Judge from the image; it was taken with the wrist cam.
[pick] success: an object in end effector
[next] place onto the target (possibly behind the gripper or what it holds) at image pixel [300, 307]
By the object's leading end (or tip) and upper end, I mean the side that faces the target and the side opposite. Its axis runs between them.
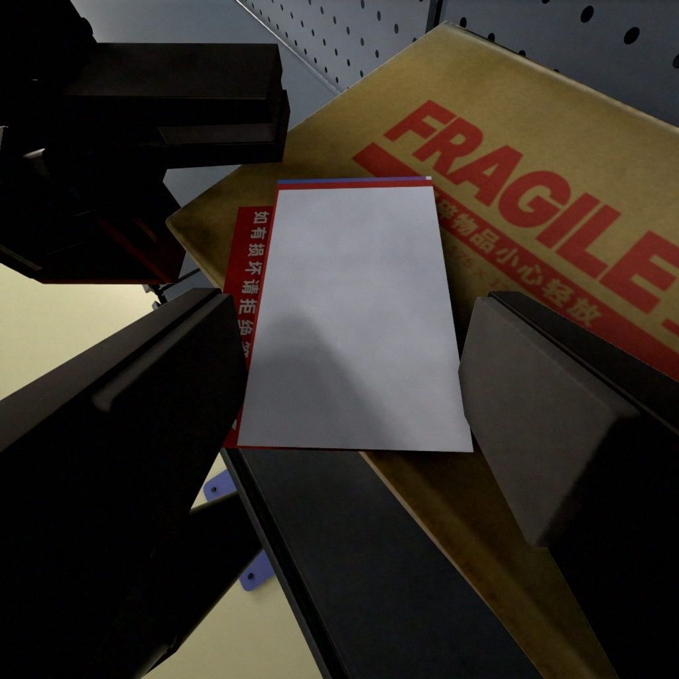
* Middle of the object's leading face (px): (352, 283)
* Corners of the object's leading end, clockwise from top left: (278, 180), (431, 176), (473, 452), (232, 445)
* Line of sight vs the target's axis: 29°
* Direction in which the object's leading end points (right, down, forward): [0.05, 0.40, 0.91]
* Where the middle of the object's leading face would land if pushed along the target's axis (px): (352, 297)
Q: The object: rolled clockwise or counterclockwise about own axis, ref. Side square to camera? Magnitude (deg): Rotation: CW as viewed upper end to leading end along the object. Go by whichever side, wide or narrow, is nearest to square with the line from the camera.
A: 1° clockwise
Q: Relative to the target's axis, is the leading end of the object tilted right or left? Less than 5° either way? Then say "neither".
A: neither
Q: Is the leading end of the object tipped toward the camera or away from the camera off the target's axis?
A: Toward
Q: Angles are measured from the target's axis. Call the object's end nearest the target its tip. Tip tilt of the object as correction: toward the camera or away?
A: As correction, the tip should be tilted 4° away from the camera.
